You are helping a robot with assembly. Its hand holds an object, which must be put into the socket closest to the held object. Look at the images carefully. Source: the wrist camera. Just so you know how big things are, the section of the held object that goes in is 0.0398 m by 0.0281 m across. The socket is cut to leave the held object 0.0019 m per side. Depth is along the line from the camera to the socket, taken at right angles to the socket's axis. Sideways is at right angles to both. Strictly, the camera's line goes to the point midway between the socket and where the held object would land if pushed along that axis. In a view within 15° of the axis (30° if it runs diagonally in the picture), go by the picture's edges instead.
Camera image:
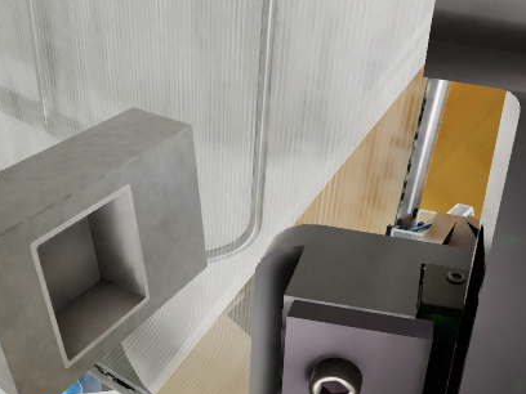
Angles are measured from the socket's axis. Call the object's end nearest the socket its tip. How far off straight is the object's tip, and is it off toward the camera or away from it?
3°, toward the camera
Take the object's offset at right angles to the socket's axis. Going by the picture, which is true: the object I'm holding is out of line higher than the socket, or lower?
higher
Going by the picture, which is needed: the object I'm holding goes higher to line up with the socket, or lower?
lower
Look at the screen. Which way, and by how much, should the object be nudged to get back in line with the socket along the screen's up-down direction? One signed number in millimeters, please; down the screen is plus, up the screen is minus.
+30.2 mm
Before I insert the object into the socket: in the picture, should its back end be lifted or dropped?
Dropped
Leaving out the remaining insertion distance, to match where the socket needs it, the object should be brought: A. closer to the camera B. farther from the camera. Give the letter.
A
